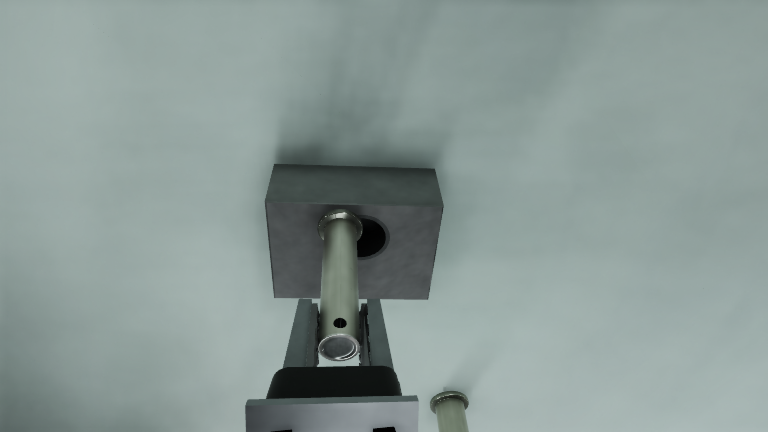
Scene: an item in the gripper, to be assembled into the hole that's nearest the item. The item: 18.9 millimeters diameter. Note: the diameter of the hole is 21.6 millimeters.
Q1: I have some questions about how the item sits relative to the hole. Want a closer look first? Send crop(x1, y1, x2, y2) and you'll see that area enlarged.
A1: crop(230, 140, 430, 340)
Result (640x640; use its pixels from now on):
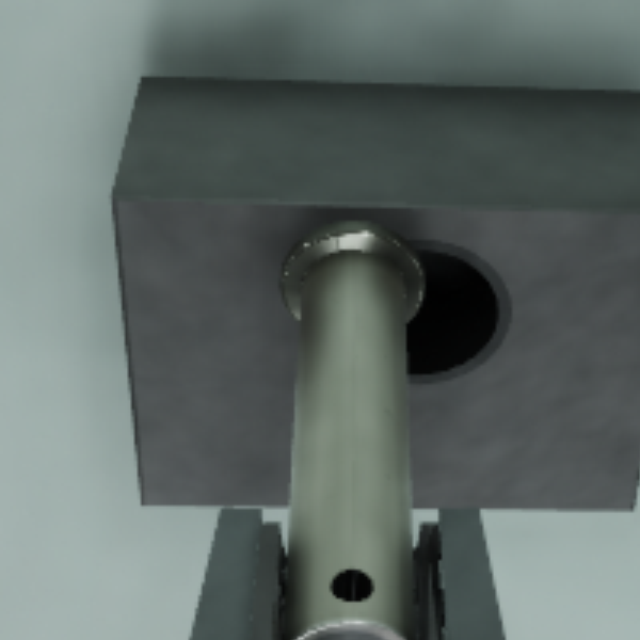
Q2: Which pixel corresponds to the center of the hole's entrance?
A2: [418, 314]
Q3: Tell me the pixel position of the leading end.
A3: [353, 276]
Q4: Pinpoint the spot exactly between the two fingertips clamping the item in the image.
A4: [350, 570]
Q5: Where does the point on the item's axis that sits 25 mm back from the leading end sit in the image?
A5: [352, 405]
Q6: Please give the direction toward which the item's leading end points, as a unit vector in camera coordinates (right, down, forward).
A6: [-0.07, -0.60, 0.80]
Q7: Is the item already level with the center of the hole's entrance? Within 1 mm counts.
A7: yes
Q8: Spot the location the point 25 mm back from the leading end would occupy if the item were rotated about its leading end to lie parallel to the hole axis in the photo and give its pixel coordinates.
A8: [348, 407]
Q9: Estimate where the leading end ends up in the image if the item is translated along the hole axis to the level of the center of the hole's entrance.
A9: [353, 275]
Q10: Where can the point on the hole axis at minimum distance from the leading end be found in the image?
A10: [418, 315]
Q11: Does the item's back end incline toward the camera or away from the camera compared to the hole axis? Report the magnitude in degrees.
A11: 0°
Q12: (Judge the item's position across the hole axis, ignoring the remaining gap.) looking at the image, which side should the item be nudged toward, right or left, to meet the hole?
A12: right
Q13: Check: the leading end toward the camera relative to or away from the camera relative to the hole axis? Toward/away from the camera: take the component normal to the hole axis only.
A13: toward
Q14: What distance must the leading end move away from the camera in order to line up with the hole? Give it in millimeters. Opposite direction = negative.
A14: +6.4
